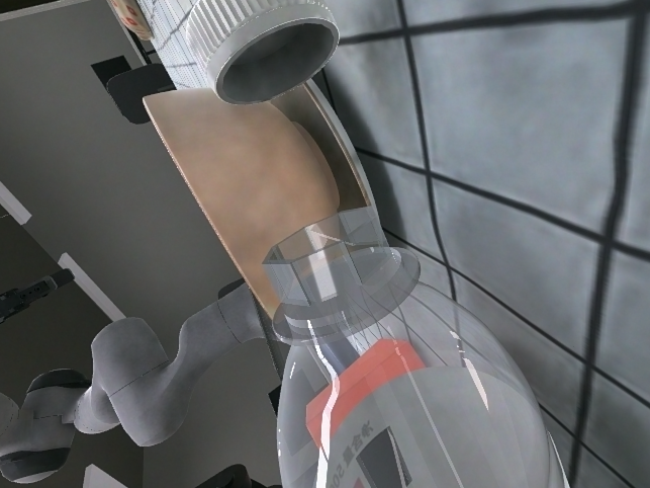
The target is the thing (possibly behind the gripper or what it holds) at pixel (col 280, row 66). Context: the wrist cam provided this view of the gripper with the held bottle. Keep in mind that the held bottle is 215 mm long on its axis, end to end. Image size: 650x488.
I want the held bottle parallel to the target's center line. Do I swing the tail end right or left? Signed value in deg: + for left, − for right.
-6.4
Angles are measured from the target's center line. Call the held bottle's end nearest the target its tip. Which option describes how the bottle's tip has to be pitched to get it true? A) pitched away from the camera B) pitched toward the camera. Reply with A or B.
A
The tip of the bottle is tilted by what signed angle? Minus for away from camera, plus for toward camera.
+11.7°
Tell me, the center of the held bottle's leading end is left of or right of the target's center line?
Left
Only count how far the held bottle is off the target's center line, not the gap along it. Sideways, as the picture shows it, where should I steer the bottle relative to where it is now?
Further right
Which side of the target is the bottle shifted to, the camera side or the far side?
The camera side, 5 mm.
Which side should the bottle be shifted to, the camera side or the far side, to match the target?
The far side, 5 mm.
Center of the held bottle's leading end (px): [320, 232]
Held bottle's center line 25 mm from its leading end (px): [367, 338]
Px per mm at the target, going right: 4.7
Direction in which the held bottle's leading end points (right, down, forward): [-0.37, -0.91, -0.19]
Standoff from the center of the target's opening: 35 mm
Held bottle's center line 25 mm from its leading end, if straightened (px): [384, 343]
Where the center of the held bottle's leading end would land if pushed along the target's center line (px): [232, 79]
